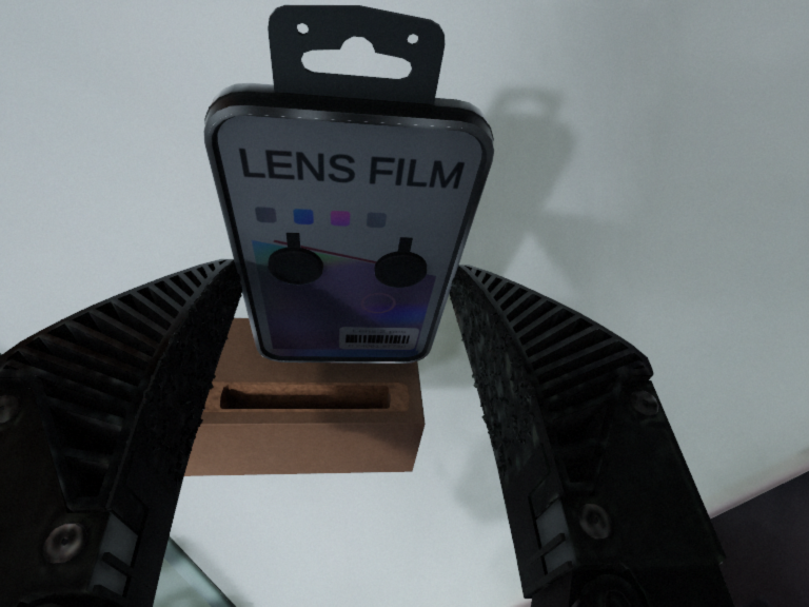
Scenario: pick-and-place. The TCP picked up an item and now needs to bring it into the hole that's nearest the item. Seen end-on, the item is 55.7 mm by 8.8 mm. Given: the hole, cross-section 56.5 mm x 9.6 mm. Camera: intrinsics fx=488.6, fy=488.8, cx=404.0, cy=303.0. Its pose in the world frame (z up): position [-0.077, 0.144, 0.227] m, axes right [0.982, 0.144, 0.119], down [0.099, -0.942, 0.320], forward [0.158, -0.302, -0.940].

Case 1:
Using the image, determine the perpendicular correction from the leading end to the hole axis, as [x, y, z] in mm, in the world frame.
[-11.7, -4.5, 7.3]
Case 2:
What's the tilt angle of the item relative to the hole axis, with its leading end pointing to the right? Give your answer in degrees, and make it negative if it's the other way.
0.7
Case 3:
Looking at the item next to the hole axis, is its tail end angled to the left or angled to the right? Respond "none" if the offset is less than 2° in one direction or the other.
none
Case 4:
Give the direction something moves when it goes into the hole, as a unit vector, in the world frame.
[0.07, -0.90, -0.44]
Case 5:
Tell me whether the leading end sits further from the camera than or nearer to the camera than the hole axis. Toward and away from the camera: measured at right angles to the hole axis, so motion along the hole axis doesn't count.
further
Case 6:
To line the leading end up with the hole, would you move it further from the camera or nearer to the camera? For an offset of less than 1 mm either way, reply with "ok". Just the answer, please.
nearer
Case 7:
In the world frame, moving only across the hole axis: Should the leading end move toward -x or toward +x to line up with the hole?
-x
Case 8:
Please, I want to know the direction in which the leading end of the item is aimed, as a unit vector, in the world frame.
[0.07, -0.80, -0.59]
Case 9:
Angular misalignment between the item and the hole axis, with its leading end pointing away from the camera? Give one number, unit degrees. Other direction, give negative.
10.1
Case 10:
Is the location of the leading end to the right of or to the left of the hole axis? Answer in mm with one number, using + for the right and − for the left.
12
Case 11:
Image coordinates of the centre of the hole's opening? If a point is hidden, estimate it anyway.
(307, 396)
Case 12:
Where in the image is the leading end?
(344, 353)
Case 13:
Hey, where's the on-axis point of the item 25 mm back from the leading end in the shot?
(346, 311)
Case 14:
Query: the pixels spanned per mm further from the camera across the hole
2.5
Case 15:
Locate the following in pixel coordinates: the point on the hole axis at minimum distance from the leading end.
(306, 372)
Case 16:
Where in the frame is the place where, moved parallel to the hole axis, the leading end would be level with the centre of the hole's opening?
(343, 377)
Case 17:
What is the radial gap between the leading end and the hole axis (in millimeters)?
15 mm
